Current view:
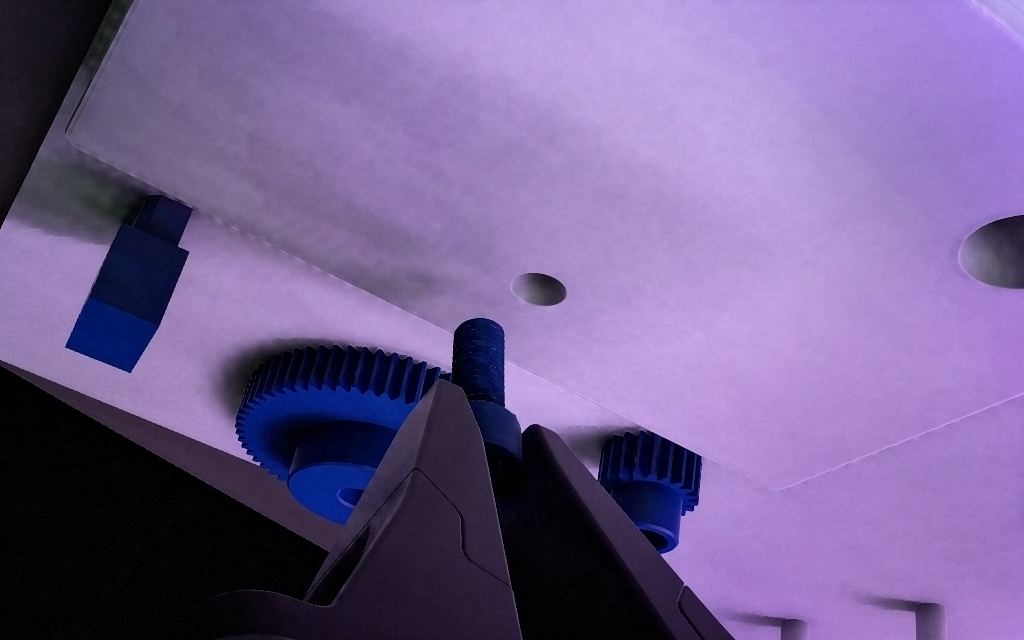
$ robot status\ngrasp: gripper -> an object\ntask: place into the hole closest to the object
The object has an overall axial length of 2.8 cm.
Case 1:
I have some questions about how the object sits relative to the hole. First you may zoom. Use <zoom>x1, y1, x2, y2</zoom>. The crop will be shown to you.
<zoom>310, 210, 620, 520</zoom>
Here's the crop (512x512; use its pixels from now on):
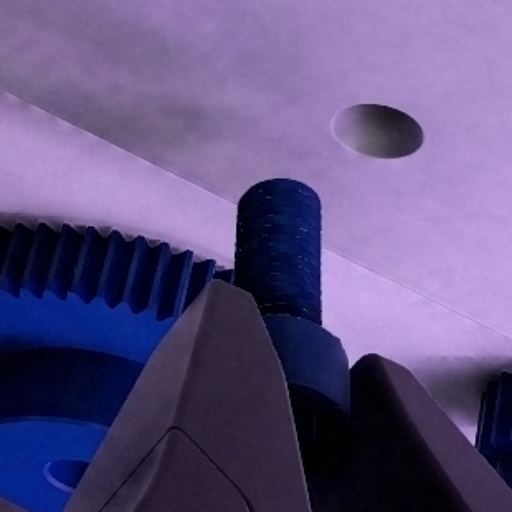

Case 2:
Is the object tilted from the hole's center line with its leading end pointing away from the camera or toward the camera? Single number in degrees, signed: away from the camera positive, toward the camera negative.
+15.0

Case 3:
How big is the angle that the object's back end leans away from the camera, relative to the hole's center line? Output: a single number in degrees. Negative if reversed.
-15.0

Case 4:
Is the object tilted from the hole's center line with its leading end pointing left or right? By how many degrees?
left, 7.5°

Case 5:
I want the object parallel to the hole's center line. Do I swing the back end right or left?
left

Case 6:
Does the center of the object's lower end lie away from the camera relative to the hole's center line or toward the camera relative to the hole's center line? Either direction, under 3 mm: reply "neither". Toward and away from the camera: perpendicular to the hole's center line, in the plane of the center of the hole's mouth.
neither

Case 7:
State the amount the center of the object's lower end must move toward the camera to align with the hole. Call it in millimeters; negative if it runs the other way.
-0.3
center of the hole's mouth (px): [377, 132]
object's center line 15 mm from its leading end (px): [276, 321]
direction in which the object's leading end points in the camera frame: [0.00, -0.67, 0.74]
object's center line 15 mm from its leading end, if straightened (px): [250, 343]
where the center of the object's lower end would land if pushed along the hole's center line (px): [299, 115]
